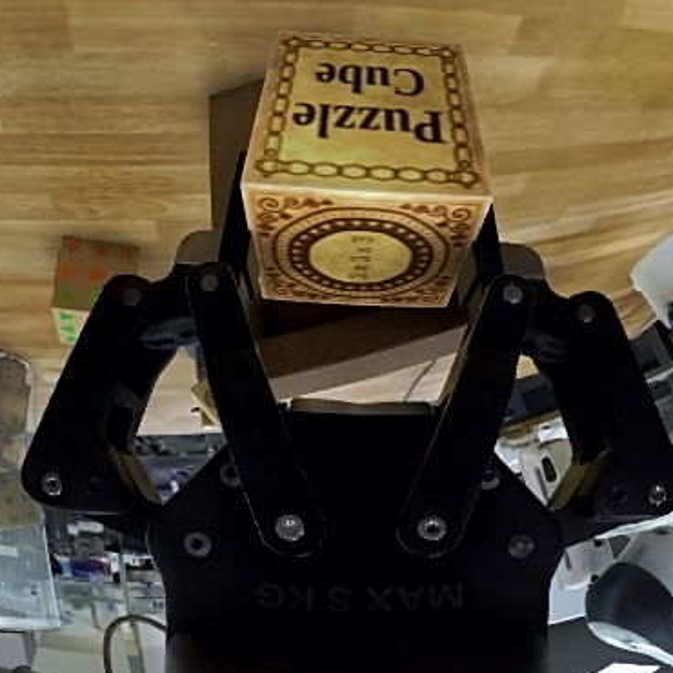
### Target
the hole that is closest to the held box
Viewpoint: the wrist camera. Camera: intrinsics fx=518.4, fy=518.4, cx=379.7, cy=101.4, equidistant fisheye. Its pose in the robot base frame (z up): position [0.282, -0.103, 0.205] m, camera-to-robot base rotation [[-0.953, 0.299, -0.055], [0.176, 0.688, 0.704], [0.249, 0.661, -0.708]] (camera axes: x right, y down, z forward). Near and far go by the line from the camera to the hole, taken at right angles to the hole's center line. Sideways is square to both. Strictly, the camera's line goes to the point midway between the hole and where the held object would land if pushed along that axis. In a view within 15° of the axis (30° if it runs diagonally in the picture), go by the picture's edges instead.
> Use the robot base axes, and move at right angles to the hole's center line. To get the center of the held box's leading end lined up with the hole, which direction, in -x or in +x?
+x
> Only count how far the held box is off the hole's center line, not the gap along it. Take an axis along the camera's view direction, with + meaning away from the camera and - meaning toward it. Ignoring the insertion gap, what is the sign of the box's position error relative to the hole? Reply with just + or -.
-
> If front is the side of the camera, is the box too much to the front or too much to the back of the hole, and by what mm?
Too much to the front, 8 mm.
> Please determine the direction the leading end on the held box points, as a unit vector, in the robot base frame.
[0.27, 0.96, -0.01]
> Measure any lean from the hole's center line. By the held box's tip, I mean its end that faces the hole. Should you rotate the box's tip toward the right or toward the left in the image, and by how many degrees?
Toward the right, 15°
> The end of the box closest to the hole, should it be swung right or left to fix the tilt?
It should be swung right.
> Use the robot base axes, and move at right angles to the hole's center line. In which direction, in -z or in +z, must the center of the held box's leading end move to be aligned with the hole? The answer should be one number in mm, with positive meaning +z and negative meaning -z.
-5
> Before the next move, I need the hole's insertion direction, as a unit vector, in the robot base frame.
[0.00, 1.00, 0.00]
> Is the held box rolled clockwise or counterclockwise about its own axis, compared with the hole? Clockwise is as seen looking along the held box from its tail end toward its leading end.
Clockwise
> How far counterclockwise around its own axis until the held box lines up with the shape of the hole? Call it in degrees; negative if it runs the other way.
14
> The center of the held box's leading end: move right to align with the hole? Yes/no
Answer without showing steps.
No
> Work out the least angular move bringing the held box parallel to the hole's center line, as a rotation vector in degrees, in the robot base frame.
[0, 0, 16]
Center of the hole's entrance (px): x=318, y=244
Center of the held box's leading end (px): x=356, y=226
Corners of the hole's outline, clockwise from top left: x=236, y=199, x=376, y=157, x=421, y=295, x=251, y=342
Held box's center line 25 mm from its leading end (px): x=361, y=181
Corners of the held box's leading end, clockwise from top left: x=283, y=156, x=433, y=165, x=446, y=307, x=262, y=298
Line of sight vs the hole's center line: 33 degrees
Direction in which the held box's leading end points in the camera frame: [-0.09, 0.74, 0.67]
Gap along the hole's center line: 11 mm
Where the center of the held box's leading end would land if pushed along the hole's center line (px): x=363, y=242
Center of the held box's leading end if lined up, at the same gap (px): x=309, y=229
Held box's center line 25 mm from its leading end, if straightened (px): x=339, y=185
